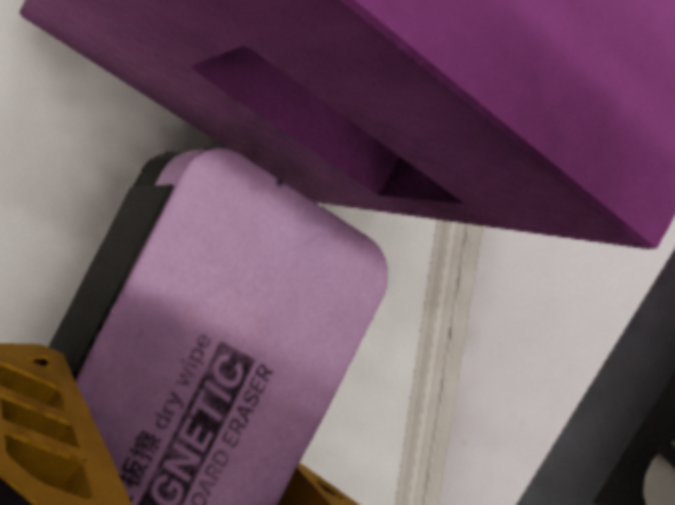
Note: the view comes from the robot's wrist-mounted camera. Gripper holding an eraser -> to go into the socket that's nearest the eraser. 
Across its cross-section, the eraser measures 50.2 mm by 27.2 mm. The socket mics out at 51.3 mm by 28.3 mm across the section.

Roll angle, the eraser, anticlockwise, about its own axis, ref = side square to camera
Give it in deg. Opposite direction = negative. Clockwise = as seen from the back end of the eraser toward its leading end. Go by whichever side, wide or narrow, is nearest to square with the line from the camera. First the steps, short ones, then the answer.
Across its leading end, its midline runs from (199, 140) to (350, 240)
Square to the camera, that would run from (190, 148) to (368, 238)
So it's rolled about 26° clockwise
Final answer: -26
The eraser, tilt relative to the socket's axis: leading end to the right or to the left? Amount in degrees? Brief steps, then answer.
Leading end at (279, 193)
50 mm back along its center line: (167, 415)
If it were straight, that would be at (164, 411)
The difference has a component of 4.4 px to the right
At about 4.95 px/mm, that's 4.4 / 4.95 = 0.9 mm
Its back end leans asin(0.9 / 50) = 1° that way, so its leading end points to the left
Final answer: Left, 1°
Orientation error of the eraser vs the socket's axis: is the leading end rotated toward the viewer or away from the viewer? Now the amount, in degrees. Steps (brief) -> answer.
If it were straight, the eraser would be seen about 80° from end-on
It's seen about 76° from end-on
Its back end leans 80 - 76 = 4° toward the viewer, so its leading end points away from the viewer
Final answer: Away, 4°
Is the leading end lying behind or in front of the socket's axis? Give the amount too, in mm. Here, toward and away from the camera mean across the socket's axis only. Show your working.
Leading end at (279, 193), socket at (323, 133)
Gap along the axis ≈ 11.9 mm
Pushed straight in, it lands at (306, 140)
Its miss has a component of 14.1 px away from the viewer
Scale that way ≈ 1.38 px/mm
Offset = 14.1 / 1.38 = 10.2 mm
Final answer: Behind, 10.2 mm
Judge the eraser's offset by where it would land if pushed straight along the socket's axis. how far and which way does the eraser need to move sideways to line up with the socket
2.1 mm right
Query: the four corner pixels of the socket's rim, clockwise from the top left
(185, 65), (246, 45), (466, 204), (377, 195)
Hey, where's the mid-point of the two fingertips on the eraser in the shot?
(165, 420)
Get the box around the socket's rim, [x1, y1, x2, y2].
[185, 45, 466, 204]
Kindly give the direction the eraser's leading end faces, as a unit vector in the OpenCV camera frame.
[0.45, -0.89, 0.03]
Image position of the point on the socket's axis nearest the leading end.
(293, 190)
